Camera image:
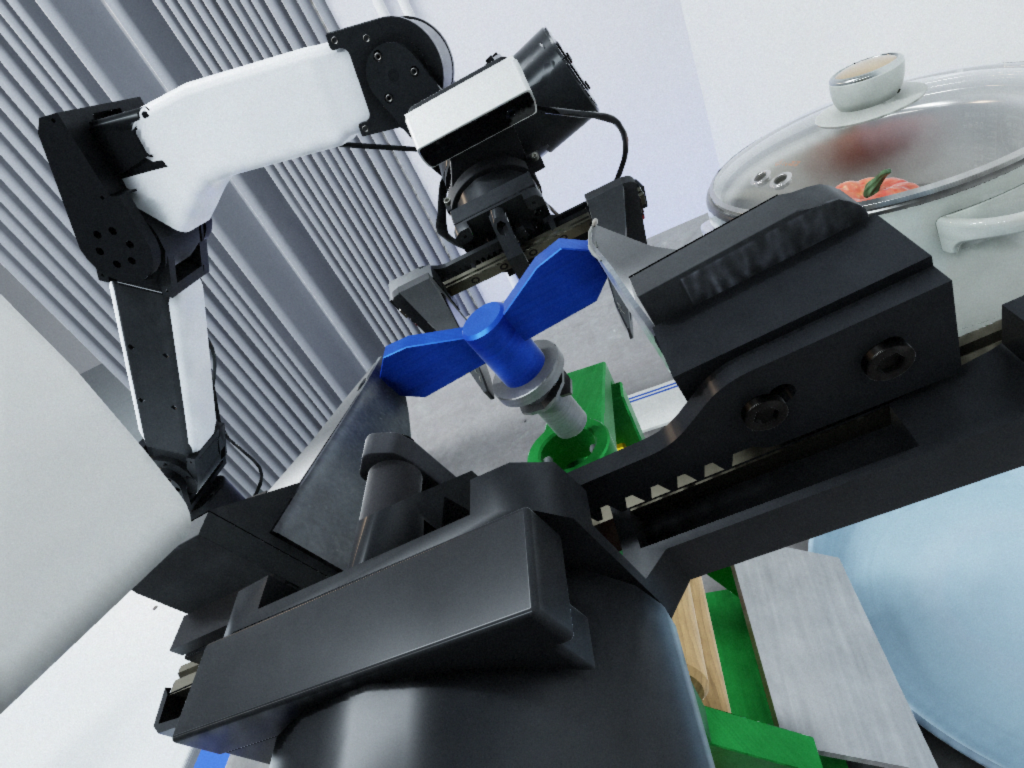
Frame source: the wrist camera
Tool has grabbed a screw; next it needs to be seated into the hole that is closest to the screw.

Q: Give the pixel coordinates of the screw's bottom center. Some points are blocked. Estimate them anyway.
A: [573, 426]
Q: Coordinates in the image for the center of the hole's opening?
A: [566, 447]
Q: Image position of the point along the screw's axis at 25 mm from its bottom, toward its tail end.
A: [533, 379]
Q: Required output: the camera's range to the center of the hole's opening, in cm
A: 18.4 cm
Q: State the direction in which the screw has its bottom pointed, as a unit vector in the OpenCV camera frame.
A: [0.56, 0.62, 0.55]
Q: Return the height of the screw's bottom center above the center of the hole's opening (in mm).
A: 5
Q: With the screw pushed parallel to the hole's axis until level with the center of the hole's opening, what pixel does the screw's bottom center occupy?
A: [579, 438]
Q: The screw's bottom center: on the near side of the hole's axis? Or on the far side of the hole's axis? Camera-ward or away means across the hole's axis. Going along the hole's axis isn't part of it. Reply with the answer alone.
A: Far side
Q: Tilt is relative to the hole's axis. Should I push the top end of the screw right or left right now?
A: Right
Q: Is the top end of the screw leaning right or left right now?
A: Left
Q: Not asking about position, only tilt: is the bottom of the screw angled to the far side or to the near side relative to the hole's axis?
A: Far side
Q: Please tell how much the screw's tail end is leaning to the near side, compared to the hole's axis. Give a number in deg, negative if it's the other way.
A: 5
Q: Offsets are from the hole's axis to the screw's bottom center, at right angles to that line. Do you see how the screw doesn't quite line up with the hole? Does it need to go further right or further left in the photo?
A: It needs to go further left.
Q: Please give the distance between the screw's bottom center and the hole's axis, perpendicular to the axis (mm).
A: 5
